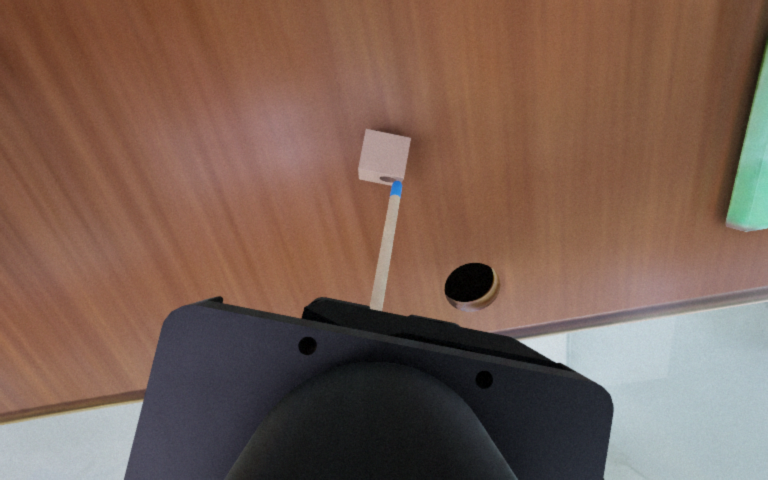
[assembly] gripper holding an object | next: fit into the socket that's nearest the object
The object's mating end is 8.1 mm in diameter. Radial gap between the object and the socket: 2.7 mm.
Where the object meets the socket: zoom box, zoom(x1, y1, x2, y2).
zoom(350, 150, 450, 250)
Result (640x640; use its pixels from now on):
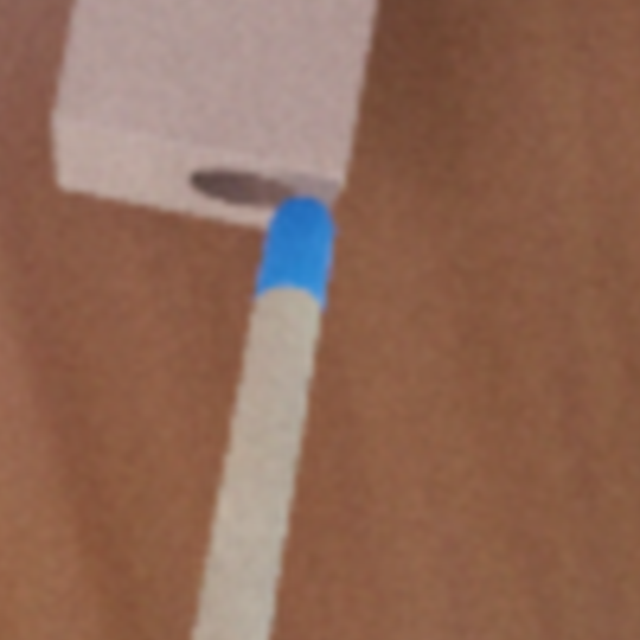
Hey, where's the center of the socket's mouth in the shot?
[243, 189]
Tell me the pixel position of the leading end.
[304, 213]
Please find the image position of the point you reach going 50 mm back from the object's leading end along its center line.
[243, 567]
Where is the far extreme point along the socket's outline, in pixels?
[241, 206]
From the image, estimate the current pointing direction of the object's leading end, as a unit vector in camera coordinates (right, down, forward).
[0.15, -0.85, 0.50]
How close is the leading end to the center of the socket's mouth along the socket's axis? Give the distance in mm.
1.5 mm
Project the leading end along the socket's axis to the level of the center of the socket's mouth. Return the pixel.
[306, 201]
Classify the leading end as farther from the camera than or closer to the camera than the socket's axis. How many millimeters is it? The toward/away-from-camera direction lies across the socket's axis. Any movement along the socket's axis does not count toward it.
Hard to tell from this view: somewhere between 6.0 mm closer and 5.0 mm farther. A closer look or another angle would help.
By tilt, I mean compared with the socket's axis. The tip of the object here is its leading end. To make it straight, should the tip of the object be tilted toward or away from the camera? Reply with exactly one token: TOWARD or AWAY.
TOWARD
